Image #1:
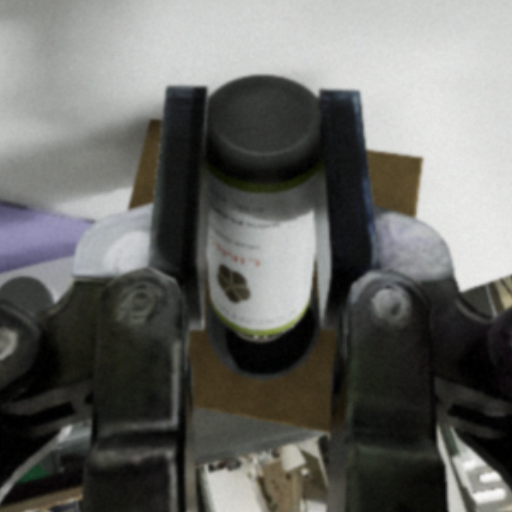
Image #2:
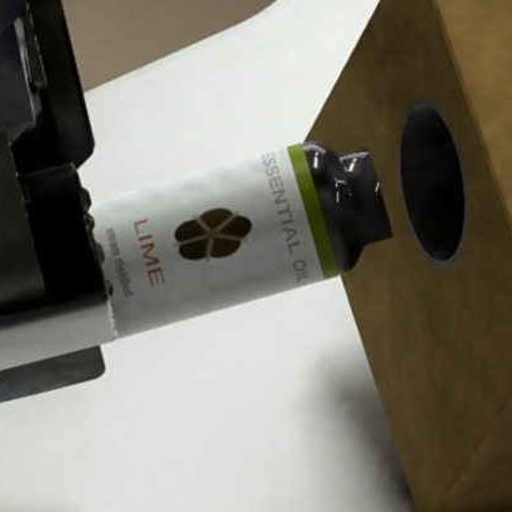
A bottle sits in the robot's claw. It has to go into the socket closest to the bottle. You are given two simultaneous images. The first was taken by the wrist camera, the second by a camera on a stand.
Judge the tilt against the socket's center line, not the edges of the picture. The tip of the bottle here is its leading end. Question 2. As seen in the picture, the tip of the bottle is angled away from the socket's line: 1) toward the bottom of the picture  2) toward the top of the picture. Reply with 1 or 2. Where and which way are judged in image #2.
2

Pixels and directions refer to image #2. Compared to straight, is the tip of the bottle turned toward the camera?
Yes

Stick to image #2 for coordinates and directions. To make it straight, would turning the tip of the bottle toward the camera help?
No
